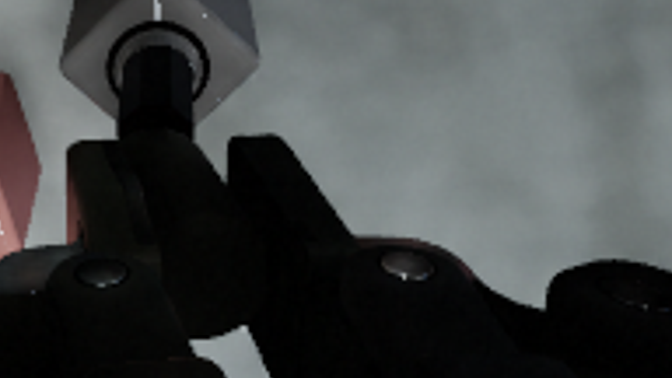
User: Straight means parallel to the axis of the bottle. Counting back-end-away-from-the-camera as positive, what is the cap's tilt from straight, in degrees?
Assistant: -6.1 degrees

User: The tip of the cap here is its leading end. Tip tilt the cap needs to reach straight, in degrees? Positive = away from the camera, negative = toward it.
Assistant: -6.1°

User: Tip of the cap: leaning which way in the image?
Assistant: Left
